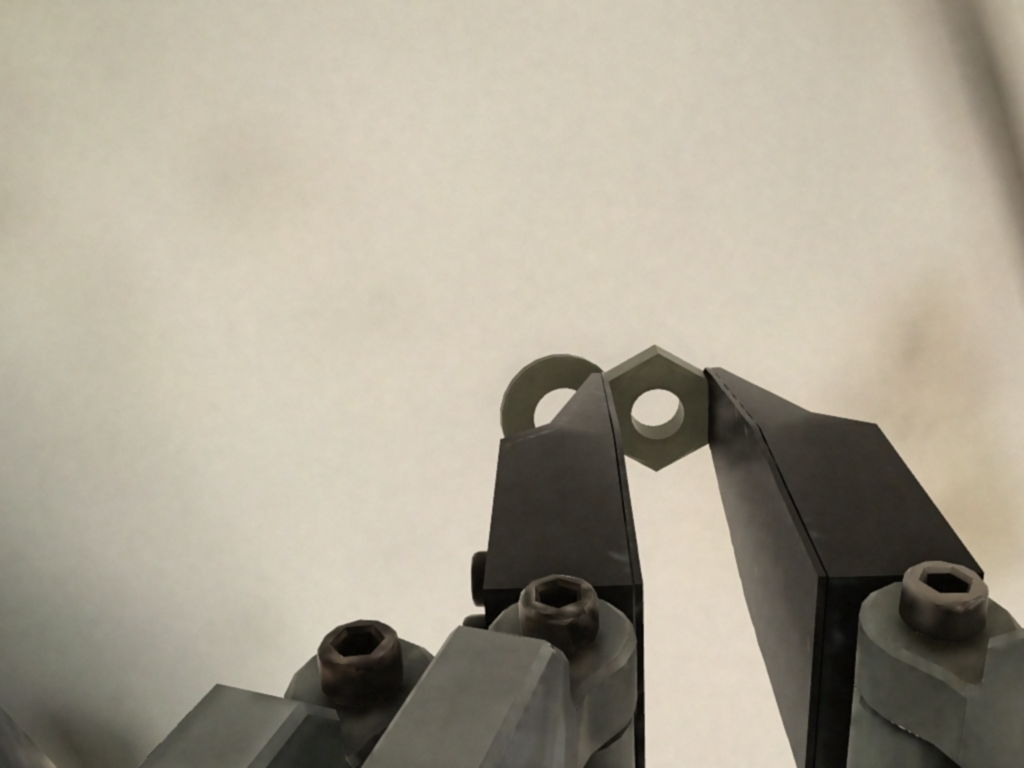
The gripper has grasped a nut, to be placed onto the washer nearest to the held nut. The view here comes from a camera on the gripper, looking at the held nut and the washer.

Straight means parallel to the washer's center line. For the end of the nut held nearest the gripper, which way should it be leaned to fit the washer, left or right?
right
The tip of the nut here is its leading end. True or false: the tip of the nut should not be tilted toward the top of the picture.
True
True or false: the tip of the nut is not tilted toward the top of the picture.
False
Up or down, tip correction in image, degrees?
Down 4°
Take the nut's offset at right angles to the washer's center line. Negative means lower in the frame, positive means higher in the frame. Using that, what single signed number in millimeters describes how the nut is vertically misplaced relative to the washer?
+3.7 mm
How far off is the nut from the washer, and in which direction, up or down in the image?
3.7 mm up
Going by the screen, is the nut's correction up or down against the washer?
The correction is down on the screen.
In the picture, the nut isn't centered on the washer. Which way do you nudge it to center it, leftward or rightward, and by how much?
Leftward, 10.8 mm
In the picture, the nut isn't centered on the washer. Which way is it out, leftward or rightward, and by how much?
Rightward, 10.8 mm
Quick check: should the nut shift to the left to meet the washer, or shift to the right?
It should shift to the left.
